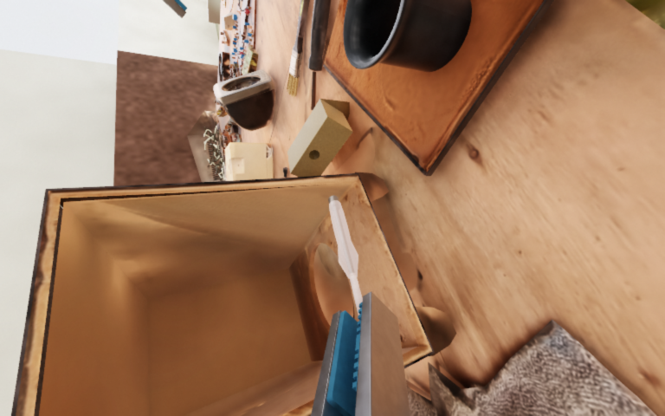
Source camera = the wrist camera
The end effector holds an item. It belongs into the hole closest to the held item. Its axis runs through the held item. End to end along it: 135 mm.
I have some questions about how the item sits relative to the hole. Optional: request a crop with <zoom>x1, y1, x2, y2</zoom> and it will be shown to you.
<zoom>260, 110, 400, 250</zoom>
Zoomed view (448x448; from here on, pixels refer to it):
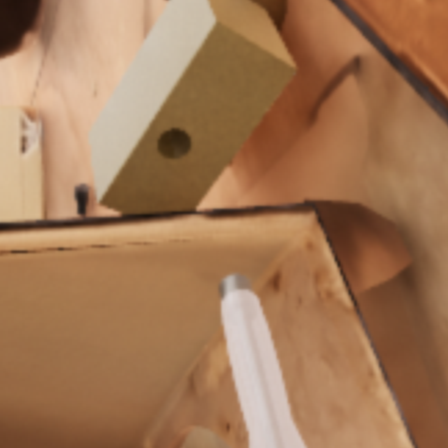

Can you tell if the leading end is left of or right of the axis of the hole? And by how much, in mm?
Right, 6 mm

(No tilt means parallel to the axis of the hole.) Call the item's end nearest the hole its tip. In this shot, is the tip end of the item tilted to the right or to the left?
It's tilted to the right.

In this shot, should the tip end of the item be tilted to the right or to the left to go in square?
It should be tilted to the left.

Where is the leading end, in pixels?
[234, 286]

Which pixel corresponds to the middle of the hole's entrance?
[174, 144]

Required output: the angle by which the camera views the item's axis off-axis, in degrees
40.4 degrees

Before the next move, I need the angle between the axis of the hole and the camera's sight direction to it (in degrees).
31.7 degrees

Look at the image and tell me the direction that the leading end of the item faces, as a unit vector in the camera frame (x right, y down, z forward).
[-0.16, -0.65, 0.74]

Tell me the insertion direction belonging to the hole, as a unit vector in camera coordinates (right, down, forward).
[-0.19, -0.66, 0.72]

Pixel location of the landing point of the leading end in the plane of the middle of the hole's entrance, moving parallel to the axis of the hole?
[191, 139]

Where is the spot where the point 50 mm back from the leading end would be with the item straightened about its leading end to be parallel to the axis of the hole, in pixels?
[278, 433]

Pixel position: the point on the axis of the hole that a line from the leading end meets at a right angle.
[213, 291]

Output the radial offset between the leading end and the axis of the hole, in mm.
6 mm
